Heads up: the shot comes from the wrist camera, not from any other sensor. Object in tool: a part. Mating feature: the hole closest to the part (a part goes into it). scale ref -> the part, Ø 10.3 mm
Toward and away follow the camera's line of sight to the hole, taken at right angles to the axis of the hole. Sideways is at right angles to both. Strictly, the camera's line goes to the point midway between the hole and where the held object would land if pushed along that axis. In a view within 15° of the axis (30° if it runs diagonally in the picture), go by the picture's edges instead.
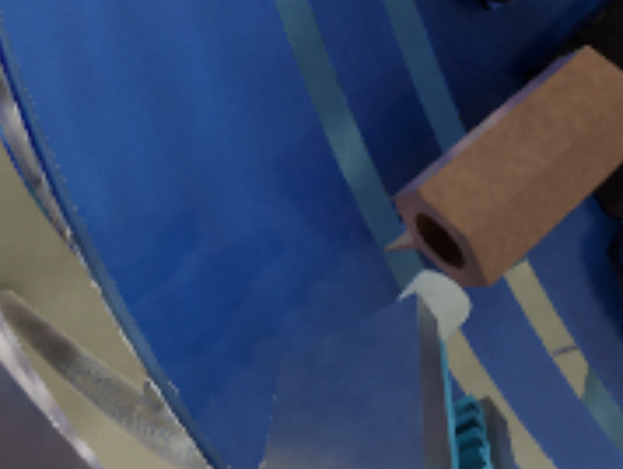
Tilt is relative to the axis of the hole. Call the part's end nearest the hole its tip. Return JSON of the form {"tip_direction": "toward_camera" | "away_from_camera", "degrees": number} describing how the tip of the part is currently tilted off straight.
{"tip_direction": "away_from_camera", "degrees": 13}
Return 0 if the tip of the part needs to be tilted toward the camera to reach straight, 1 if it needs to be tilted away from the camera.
0
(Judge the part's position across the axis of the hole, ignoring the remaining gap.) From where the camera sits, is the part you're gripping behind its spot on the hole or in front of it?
In front
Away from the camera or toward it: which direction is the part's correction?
Away from the camera.
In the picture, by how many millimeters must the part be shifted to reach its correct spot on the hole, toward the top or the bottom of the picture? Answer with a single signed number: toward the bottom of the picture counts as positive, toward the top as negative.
-7 mm
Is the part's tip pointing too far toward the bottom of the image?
No
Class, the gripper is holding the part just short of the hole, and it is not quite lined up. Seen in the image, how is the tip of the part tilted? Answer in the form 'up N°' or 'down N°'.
up 8°
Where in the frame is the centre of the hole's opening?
[439, 241]
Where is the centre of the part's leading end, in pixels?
[447, 288]
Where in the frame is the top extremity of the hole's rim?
[415, 214]
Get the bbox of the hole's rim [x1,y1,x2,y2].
[414, 213, 465, 269]
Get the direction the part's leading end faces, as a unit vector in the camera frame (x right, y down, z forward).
[0.52, -0.58, 0.63]
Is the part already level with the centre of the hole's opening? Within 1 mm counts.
no
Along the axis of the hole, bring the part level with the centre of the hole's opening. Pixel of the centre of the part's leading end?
[473, 265]
